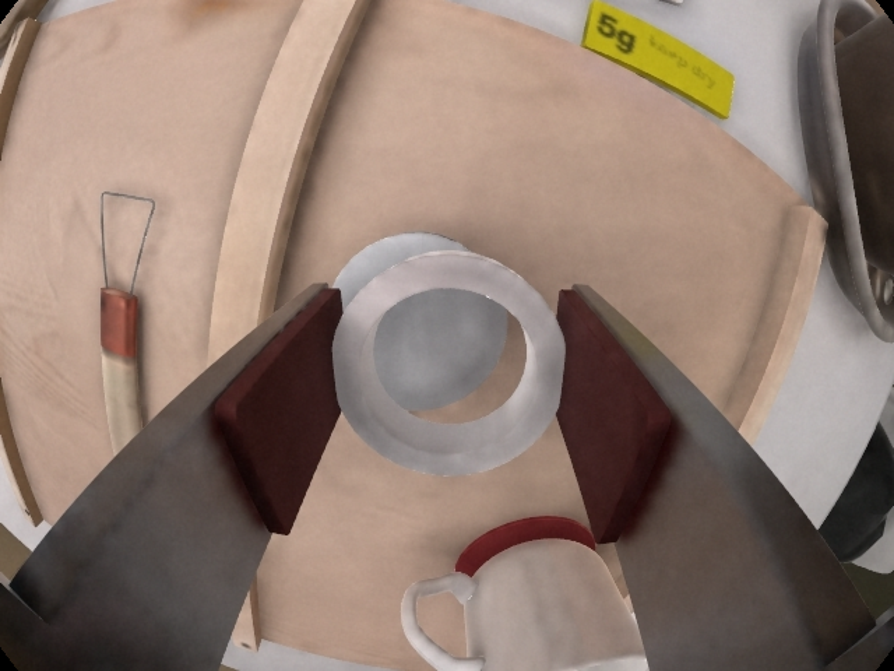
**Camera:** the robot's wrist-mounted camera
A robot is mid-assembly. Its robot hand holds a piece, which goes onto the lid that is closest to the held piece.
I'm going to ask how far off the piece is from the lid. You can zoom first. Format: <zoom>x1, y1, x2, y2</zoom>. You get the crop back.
<zoom>230, 160, 620, 550</zoom>
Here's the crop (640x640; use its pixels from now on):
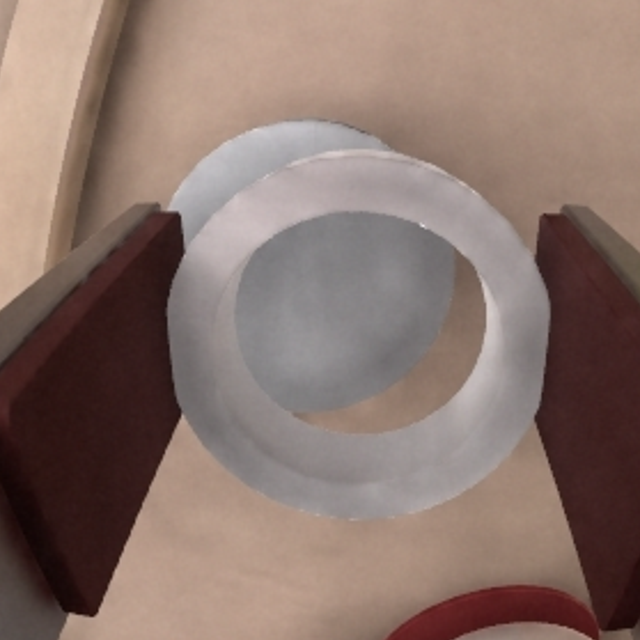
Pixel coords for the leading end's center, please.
(360, 322)
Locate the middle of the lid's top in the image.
(304, 277)
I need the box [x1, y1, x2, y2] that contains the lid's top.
[154, 121, 455, 414]
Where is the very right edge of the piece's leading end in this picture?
(528, 322)
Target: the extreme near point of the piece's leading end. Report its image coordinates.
(359, 148)
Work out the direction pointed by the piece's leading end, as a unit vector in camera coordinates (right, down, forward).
[0.03, -0.28, 0.96]
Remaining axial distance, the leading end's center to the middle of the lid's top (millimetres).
17.6 mm
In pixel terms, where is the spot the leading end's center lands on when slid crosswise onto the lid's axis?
(299, 312)
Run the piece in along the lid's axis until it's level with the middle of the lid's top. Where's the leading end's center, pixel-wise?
(354, 285)
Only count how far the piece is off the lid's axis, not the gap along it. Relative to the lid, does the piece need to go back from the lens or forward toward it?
Forward toward the lens, 1.5 mm.
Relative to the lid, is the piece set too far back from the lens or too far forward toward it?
Too far back from the lens, 1.5 mm.
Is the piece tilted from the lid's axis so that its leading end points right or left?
right
